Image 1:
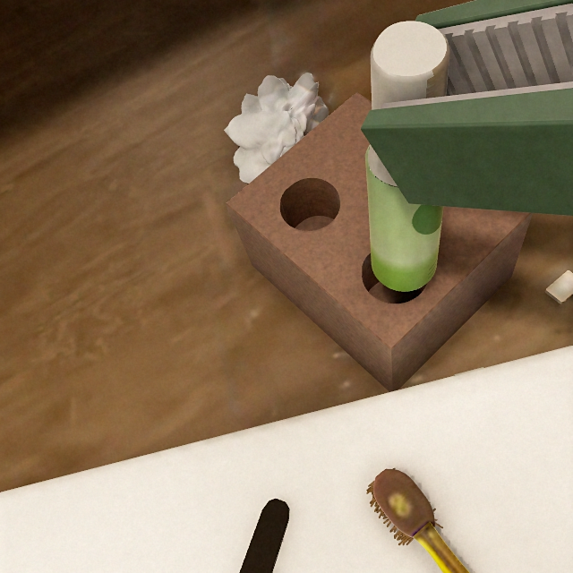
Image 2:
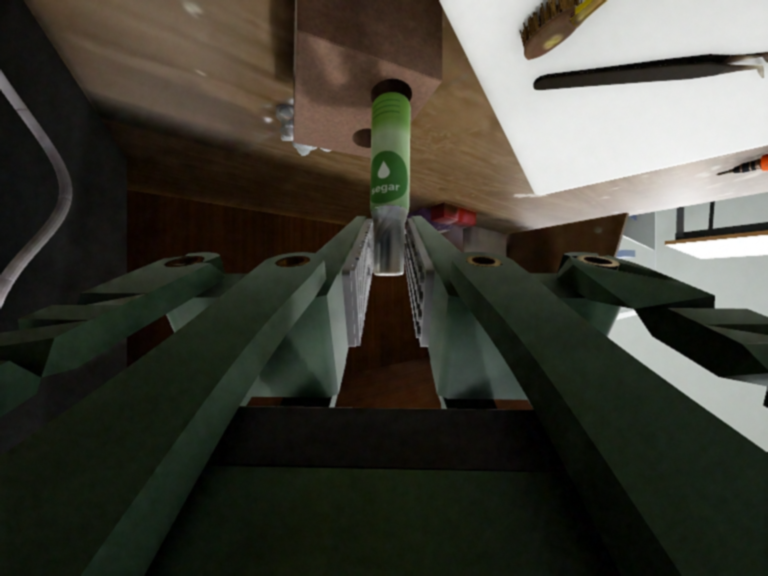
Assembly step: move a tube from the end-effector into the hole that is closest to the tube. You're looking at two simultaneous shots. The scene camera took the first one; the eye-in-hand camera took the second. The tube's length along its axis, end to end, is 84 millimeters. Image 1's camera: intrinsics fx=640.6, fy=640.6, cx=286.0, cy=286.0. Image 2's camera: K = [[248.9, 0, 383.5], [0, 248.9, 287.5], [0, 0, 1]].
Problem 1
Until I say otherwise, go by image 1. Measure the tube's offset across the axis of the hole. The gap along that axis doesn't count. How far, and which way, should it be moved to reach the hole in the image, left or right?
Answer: 2.7 mm left
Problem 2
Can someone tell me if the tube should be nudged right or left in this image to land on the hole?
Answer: It should be nudged left.
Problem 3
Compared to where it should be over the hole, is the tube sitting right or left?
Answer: right
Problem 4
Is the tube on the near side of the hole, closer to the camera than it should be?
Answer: Yes
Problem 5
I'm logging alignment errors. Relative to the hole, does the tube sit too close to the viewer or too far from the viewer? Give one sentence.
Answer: It sits too close to the viewer.
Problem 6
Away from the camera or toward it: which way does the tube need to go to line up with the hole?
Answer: away
